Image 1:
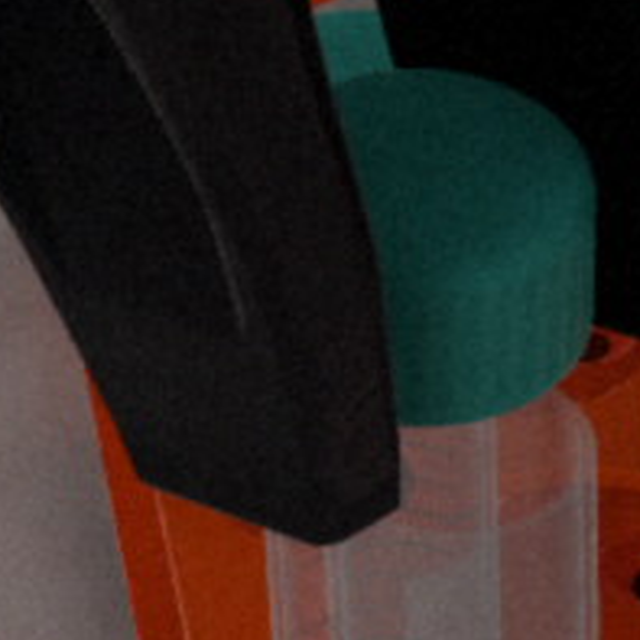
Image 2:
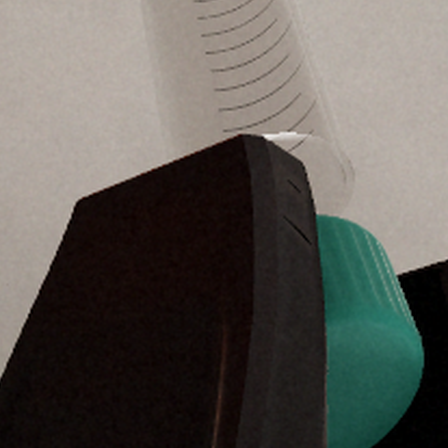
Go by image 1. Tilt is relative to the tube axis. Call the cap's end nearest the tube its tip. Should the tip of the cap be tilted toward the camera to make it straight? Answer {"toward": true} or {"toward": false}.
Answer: {"toward": true}

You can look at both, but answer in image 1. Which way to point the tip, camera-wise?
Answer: Toward the camera.

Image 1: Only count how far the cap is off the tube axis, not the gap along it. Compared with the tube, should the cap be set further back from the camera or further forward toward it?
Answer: Further forward

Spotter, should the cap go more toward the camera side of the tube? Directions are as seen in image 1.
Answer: Yes

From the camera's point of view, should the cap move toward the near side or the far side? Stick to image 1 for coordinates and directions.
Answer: Toward the near side.

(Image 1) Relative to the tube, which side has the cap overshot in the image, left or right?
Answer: Left

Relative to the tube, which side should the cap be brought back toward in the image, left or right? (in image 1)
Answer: Right

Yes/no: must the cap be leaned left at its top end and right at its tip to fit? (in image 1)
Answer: yes
